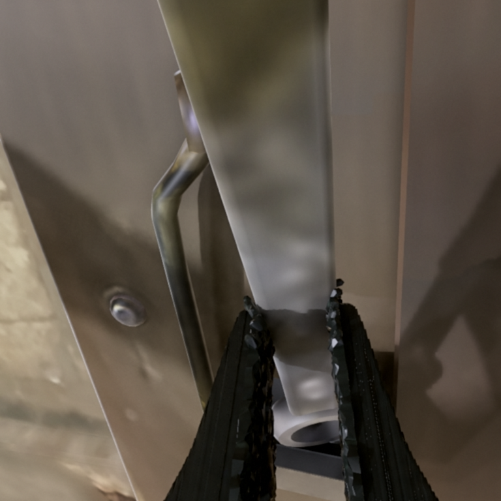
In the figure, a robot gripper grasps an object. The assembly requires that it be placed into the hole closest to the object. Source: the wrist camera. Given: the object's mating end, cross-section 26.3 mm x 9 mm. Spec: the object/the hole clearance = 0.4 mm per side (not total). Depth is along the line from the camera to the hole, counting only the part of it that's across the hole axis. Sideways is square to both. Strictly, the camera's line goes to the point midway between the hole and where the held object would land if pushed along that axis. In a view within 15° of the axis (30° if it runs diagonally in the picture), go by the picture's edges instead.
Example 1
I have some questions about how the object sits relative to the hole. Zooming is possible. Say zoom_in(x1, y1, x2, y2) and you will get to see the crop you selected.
zoom_in(210, 311, 400, 501)
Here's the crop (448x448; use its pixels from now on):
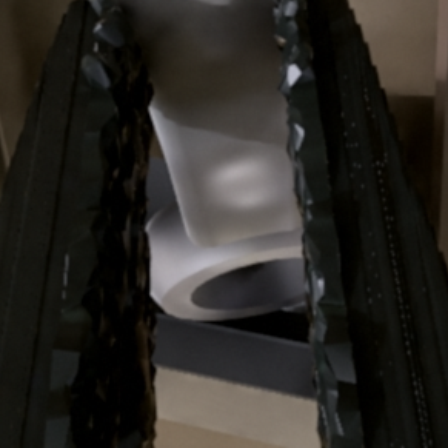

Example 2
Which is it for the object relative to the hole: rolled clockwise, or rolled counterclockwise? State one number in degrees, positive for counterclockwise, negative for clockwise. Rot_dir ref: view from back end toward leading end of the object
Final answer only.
24.4

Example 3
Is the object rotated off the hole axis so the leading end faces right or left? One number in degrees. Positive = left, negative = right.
3.5
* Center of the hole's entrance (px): [223, 287]
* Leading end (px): [258, 280]
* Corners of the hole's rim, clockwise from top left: [132, 231], [333, 269], [320, 346], [115, 304]
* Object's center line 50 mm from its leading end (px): [229, 130]
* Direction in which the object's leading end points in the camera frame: [0.15, 0.55, 0.82]
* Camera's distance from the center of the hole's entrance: 19.3 cm
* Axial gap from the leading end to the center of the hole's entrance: 2 mm
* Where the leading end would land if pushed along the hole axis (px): [259, 284]
